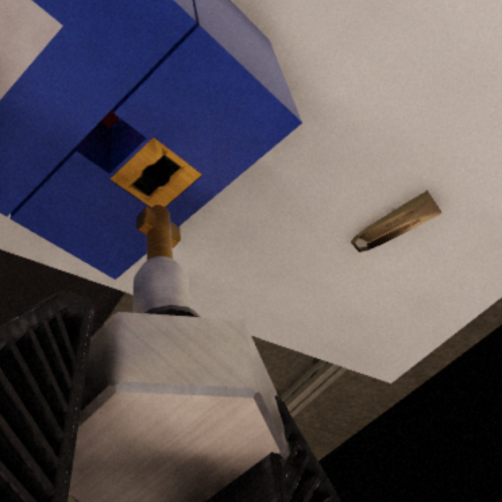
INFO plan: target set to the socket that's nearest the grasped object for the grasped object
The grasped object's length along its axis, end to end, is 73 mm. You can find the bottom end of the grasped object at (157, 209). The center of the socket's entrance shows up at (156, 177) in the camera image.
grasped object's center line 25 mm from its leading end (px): (160, 271)
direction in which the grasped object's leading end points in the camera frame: [-0.10, -0.59, 0.80]
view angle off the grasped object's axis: 34°
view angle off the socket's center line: 36°
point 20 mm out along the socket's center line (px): (158, 224)

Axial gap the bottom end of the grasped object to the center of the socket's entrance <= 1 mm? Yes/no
no
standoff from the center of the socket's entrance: 13 mm
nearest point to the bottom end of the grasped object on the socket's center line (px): (157, 207)
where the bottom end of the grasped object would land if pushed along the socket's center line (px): (156, 178)

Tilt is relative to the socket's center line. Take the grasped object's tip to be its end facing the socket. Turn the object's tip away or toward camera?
toward

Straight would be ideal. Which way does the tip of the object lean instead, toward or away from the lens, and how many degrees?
Away from the lens, 5°

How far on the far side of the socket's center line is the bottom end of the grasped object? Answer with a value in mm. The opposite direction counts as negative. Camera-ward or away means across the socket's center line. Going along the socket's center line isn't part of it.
1
